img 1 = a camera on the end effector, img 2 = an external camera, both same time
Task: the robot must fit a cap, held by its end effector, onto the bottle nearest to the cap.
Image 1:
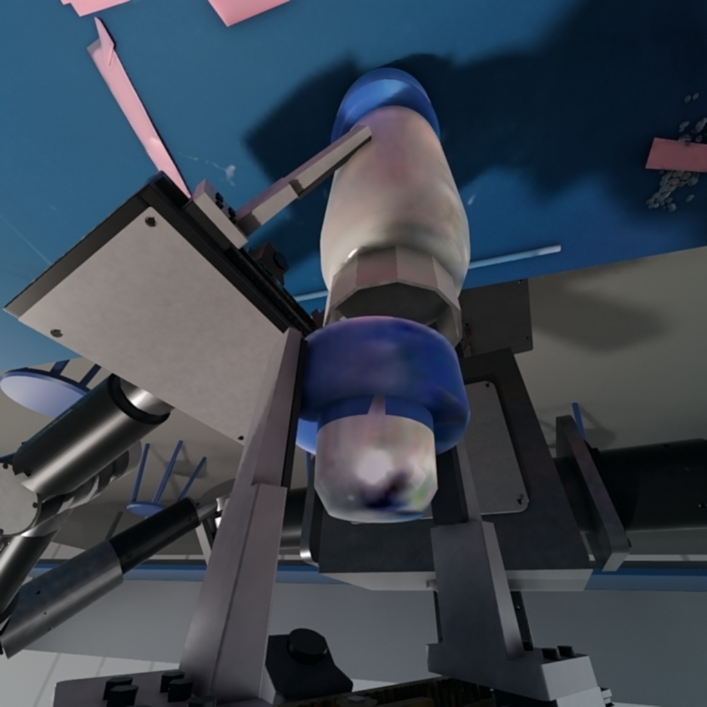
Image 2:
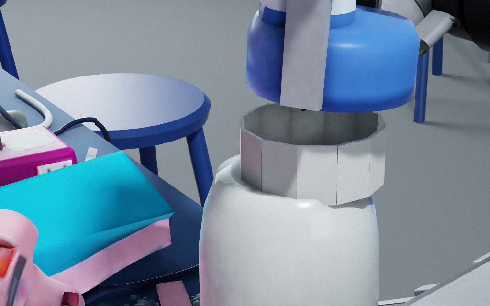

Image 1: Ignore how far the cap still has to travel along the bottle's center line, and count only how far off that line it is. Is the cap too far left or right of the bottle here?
left
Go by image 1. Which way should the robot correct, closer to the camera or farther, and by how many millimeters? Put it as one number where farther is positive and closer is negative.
-4 mm
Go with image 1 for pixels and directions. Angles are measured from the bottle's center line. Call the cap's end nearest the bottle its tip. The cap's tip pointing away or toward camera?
toward
